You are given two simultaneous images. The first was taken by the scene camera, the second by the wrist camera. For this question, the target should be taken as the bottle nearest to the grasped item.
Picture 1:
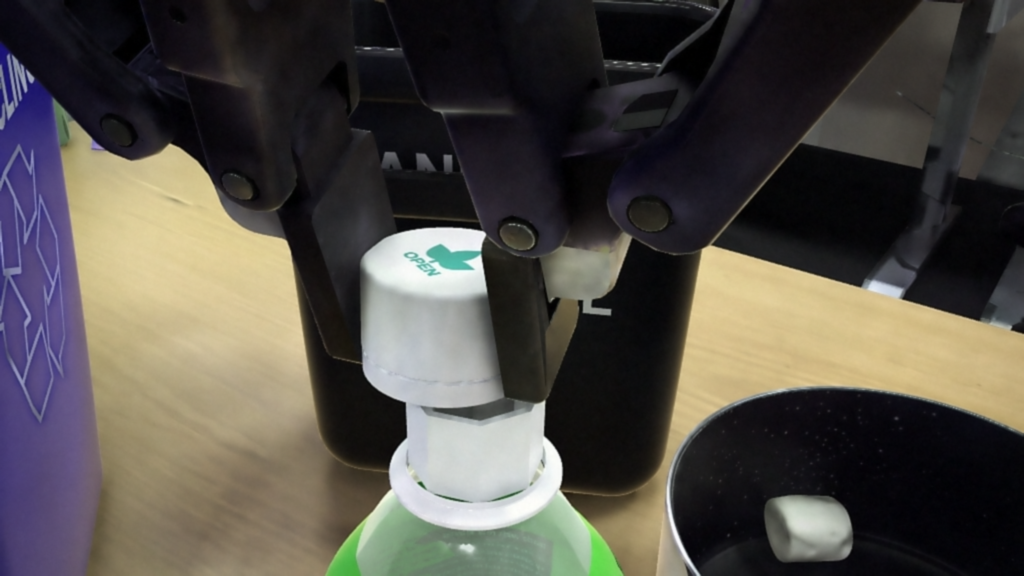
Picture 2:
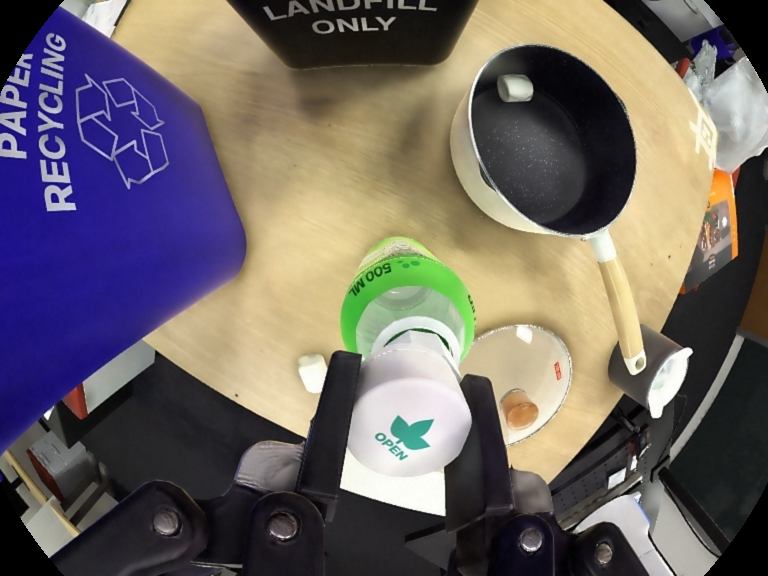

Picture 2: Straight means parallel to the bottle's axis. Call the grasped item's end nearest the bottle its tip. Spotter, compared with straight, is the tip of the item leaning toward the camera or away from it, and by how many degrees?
Away from the camera, 3°
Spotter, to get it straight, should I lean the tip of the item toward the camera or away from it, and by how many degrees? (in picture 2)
Toward the camera, 3°
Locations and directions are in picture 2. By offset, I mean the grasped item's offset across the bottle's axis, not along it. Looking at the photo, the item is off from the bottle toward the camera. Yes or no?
Yes
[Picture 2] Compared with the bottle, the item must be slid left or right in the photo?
Right
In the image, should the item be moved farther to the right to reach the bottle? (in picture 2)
Yes
